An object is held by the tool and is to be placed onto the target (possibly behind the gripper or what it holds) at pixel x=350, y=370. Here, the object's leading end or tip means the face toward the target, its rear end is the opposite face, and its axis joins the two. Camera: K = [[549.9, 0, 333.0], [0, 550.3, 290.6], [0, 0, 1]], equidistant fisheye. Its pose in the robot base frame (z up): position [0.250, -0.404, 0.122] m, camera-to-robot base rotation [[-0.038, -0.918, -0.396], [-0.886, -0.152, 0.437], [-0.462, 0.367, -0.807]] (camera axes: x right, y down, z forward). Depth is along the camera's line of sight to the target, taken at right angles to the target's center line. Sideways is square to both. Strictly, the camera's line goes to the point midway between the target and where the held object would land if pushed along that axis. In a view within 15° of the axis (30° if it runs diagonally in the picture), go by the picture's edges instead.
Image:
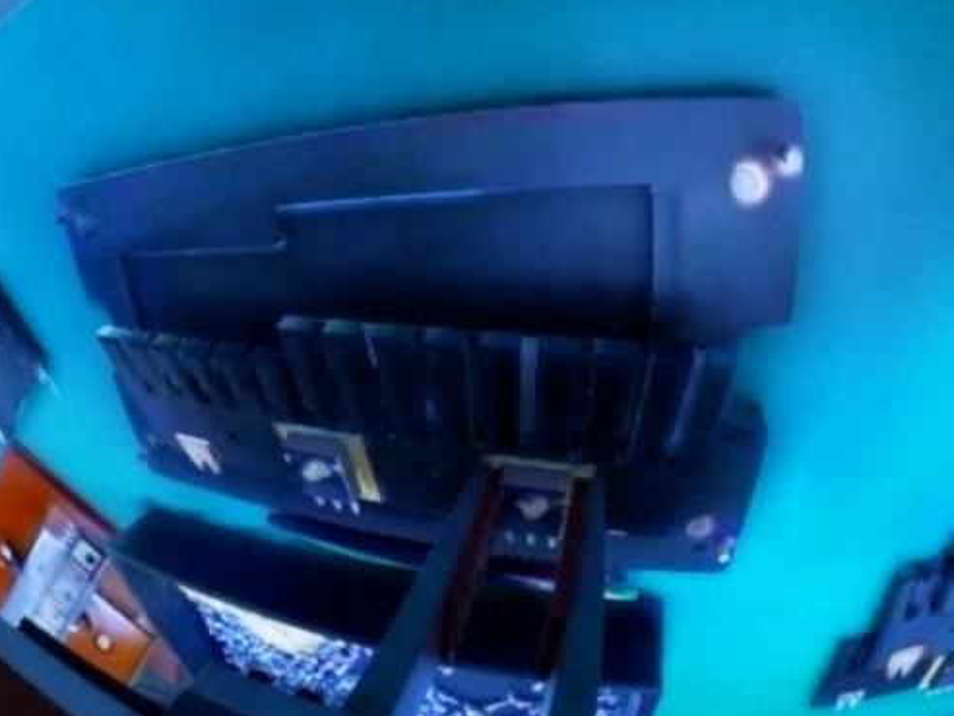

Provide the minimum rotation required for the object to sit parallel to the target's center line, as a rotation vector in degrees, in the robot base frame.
[-4, 14, 0]

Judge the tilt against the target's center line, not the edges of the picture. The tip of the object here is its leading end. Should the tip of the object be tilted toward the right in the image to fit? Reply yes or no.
yes

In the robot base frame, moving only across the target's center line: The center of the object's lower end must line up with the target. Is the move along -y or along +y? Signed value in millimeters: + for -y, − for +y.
-10.3

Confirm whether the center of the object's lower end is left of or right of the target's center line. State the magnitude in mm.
Right, 11.5 mm

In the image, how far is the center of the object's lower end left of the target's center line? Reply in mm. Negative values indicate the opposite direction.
-11.5

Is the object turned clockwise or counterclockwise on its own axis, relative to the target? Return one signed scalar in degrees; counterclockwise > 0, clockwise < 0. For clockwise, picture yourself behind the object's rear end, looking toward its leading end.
-4

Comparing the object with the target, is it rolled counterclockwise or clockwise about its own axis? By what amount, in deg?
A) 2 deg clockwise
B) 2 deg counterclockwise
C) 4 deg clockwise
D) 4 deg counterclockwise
C

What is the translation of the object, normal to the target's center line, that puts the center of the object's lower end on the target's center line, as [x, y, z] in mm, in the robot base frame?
[5.2, 10.3, 0.0]

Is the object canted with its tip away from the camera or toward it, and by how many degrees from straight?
Tip toward the camera, 10°

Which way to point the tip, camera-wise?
Away from the camera.

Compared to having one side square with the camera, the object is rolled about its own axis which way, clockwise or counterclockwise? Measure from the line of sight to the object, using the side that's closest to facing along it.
Counterclockwise

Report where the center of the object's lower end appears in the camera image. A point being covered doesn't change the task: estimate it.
(364, 423)

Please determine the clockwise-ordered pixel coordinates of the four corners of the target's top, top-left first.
(54, 188), (802, 97), (726, 574), (150, 472)

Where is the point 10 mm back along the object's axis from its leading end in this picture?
(349, 456)

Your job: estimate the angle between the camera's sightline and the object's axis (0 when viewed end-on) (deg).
55 deg

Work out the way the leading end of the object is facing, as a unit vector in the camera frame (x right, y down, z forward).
[0.38, -0.59, 0.71]

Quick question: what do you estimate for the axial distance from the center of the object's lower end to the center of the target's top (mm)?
13.4 mm

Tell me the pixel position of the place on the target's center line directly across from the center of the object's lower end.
(325, 396)

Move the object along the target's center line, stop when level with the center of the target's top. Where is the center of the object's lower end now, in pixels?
(386, 395)

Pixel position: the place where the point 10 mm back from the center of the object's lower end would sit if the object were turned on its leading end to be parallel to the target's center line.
(346, 447)

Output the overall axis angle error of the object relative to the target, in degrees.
15 deg
